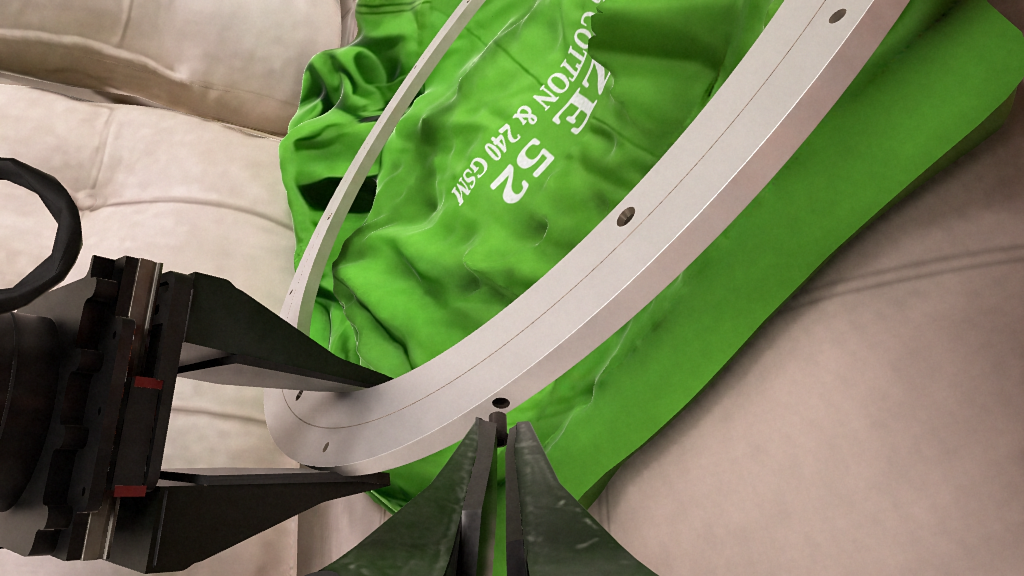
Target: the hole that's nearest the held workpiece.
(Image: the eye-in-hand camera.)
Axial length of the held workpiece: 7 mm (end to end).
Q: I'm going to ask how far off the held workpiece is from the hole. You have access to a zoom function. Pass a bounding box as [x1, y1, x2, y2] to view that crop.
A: [430, 350, 550, 470]
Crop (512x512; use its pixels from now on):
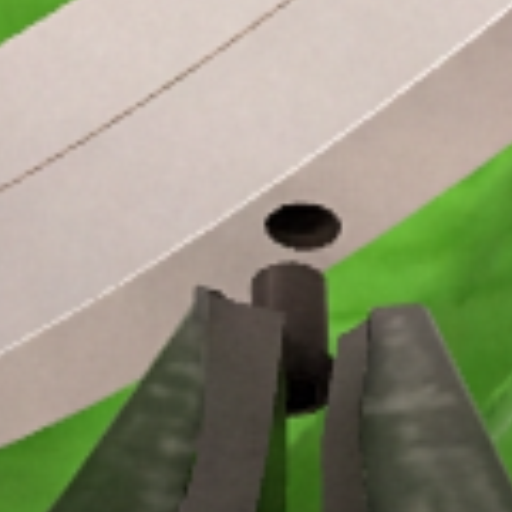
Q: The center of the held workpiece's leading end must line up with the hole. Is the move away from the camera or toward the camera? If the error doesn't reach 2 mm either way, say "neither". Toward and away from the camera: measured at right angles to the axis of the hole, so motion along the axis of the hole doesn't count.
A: Away
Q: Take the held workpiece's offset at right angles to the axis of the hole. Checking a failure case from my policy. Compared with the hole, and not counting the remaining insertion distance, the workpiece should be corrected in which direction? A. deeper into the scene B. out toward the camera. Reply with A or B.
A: A
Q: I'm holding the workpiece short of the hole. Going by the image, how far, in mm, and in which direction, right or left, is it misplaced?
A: 1 mm, left
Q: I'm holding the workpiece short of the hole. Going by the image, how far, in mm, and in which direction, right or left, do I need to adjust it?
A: 1 mm, right
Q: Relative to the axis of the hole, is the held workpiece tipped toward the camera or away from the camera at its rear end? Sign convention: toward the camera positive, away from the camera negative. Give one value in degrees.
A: 1
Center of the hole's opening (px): (303, 226)
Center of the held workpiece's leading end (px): (288, 285)
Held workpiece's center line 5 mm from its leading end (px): (291, 362)
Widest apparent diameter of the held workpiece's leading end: 77 px
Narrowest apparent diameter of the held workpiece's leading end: 47 px
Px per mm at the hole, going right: 17.2
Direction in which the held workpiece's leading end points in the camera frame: [-0.04, -0.66, 0.75]
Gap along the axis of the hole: 9 mm
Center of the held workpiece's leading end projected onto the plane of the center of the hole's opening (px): (294, 153)
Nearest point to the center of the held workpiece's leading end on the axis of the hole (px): (298, 358)
